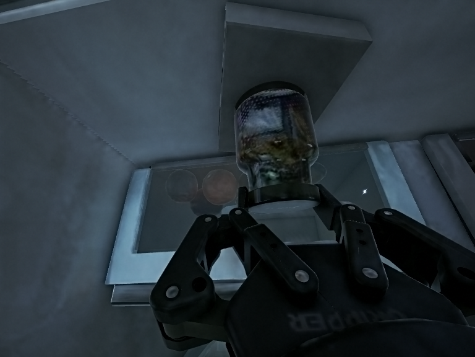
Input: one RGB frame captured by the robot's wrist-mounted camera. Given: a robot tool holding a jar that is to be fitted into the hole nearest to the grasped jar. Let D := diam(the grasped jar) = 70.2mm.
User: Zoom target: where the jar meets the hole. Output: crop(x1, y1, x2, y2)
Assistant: crop(150, 0, 390, 240)
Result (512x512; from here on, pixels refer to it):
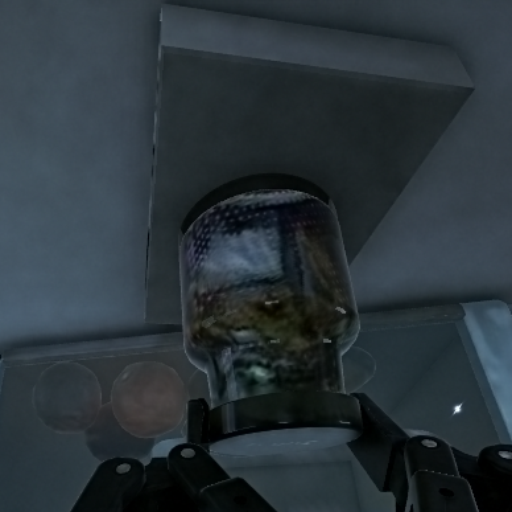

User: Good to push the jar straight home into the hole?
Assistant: Not yet. Swing the jar's back end 7° closer to the camera, pivoting on its leading end. Move the jar 5 mm farther from the camera. Then guide it straight in.
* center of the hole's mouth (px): (255, 242)
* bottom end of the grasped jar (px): (256, 243)
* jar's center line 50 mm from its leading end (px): (269, 345)
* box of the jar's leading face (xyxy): [181, 186, 334, 284]
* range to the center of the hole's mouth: 20.5 cm
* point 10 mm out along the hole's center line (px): (257, 258)
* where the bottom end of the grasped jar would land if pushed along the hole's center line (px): (255, 234)
